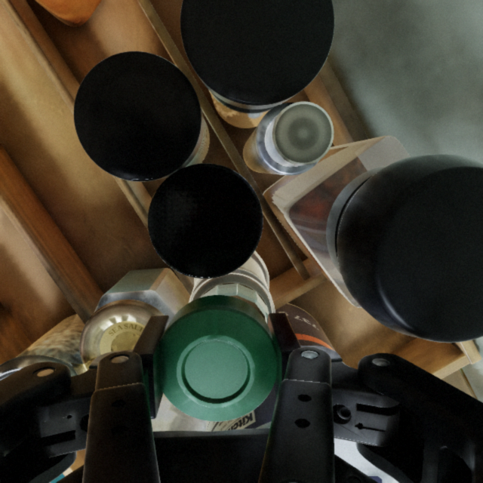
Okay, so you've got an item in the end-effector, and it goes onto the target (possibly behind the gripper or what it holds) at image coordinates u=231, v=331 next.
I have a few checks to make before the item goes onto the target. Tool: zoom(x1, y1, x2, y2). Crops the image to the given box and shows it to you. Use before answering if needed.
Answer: zoom(130, 250, 310, 430)
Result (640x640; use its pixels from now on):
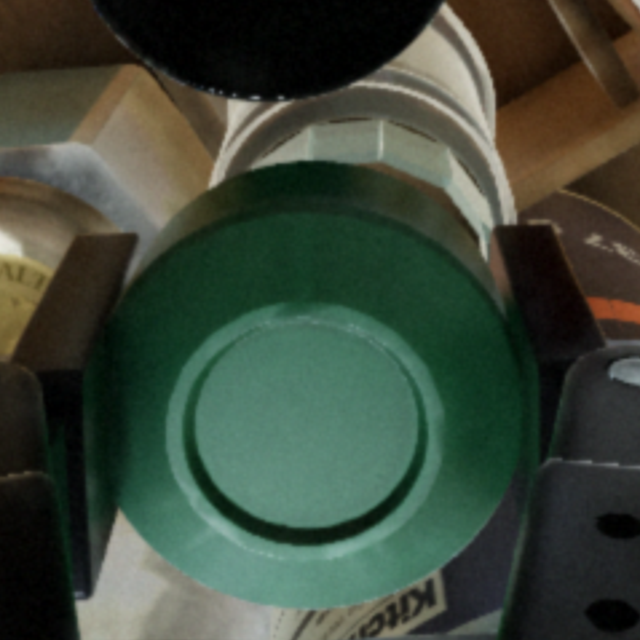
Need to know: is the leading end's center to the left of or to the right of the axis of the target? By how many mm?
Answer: 5 mm left
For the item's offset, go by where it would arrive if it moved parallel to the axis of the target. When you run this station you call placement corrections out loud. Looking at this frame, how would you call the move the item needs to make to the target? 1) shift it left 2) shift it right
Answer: 2
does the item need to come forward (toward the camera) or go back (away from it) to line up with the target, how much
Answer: back, 3 mm
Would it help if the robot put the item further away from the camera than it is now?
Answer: Yes
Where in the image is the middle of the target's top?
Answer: (359, 290)
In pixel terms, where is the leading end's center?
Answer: (314, 344)
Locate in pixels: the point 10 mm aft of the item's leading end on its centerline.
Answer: (310, 389)
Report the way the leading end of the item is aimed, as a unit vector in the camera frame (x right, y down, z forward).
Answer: [-0.02, -0.18, 0.98]
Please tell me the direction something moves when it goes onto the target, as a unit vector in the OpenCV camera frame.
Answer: [-0.03, -0.17, 0.98]
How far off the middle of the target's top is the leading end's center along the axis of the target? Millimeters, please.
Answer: 21 mm
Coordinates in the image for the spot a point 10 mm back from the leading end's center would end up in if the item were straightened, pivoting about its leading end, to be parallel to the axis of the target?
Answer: (311, 388)
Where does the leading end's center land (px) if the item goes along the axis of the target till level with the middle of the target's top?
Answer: (318, 267)
